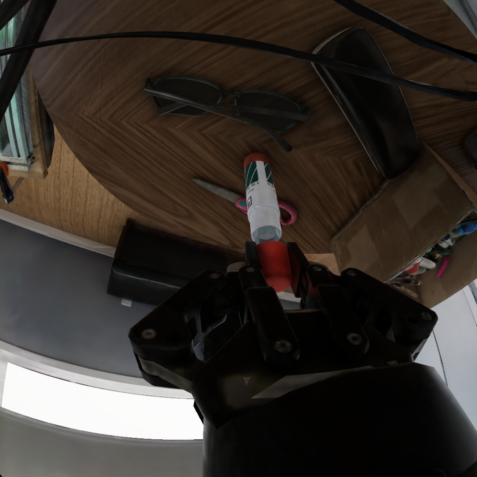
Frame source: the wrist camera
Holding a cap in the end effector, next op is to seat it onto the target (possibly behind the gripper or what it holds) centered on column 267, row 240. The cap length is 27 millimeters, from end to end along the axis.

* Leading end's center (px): [269, 252]
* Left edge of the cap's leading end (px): [251, 254]
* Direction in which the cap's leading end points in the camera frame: [-0.03, -0.78, 0.63]

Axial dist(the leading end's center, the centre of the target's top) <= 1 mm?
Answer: No
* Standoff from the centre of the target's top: 12.9 mm
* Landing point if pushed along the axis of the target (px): [267, 237]

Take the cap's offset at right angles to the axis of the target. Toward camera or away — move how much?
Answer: 2.6 mm away from the camera.

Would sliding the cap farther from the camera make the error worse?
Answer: No

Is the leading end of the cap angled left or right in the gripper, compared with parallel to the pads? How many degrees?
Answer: 0°
